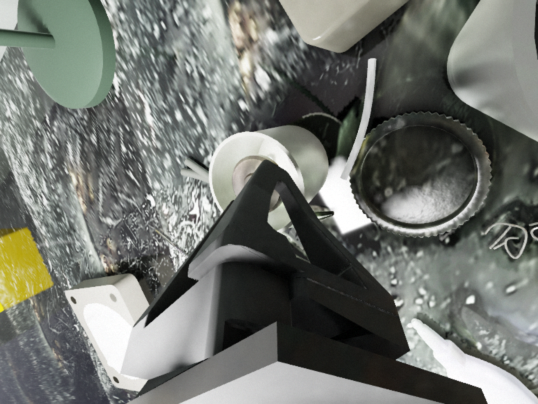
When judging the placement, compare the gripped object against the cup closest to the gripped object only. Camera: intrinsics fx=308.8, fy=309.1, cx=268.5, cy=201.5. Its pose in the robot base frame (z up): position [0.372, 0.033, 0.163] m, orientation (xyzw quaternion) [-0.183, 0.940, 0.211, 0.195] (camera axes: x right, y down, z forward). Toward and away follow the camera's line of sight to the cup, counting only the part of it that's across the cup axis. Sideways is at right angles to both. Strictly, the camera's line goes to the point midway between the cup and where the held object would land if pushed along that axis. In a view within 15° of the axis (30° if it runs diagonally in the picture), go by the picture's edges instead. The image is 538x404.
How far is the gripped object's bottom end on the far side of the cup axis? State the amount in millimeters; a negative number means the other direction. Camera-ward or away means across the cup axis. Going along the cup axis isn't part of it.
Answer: -8.6
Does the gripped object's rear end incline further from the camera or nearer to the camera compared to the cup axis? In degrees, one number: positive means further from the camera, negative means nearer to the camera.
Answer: +1.1
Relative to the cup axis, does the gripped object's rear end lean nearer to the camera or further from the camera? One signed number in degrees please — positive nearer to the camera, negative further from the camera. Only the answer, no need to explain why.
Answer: -1.1
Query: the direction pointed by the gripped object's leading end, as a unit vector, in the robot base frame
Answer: [-0.03, 0.00, -1.00]
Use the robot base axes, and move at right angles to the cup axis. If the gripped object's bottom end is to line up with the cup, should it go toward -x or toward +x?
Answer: +x
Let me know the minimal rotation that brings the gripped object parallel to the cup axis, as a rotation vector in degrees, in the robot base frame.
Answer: [0, -2, 0]
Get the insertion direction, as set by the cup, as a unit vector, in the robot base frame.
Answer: [0.00, 0.00, -1.00]
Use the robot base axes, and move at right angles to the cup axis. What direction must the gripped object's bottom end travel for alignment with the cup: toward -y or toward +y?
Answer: +y
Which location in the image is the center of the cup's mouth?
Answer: [253, 186]
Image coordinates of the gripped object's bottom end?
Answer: [260, 183]
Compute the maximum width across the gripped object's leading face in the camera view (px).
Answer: 59 px
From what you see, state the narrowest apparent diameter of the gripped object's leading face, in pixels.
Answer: 49 px
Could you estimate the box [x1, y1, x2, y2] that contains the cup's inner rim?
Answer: [211, 135, 300, 232]
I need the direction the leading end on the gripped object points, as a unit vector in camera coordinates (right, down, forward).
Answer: [0.47, -0.31, 0.83]
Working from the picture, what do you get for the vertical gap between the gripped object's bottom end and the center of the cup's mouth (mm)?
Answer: 5.1 mm
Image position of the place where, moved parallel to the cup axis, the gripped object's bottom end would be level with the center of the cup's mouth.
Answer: [265, 180]
